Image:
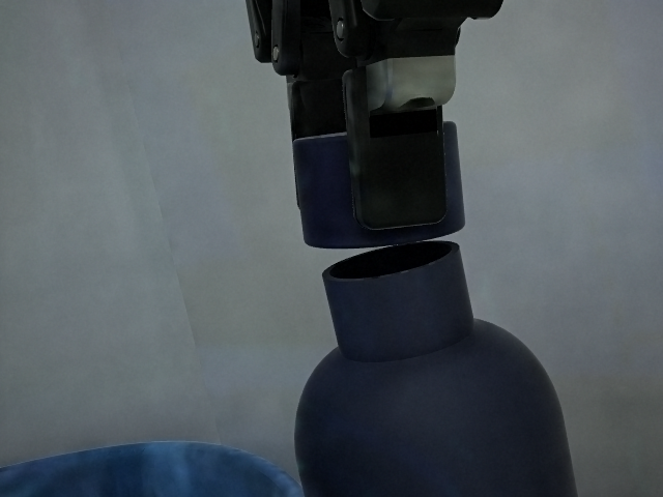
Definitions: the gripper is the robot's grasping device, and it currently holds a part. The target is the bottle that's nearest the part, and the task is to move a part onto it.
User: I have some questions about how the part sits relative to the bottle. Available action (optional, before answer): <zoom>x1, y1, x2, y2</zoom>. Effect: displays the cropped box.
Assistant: <zoom>240, 80, 490, 330</zoom>
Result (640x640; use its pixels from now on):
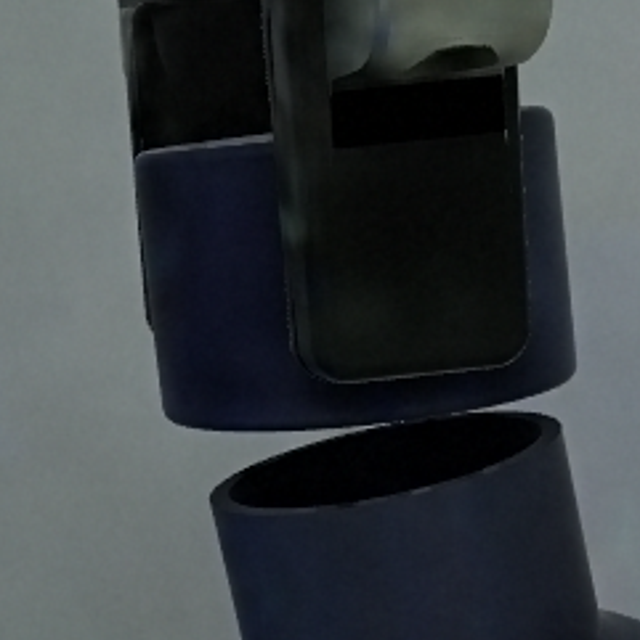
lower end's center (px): [369, 396]
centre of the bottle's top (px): [383, 460]
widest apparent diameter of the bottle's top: 359 px
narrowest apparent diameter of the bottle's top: 73 px
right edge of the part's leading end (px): [576, 373]
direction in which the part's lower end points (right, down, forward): [0.12, 0.98, 0.15]
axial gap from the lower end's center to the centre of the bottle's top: 6.2 mm
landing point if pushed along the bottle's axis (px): [382, 454]
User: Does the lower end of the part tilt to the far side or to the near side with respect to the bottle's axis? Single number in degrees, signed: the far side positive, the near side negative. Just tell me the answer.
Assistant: -2
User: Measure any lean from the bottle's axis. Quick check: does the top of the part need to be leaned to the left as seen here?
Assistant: Yes.
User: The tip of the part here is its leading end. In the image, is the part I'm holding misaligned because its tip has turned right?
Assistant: No
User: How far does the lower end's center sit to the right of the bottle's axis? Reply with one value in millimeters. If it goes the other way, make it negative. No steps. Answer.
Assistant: -0.1
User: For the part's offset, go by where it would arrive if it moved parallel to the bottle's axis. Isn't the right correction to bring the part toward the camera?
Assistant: Yes
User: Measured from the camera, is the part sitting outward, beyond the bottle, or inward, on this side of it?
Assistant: Outward
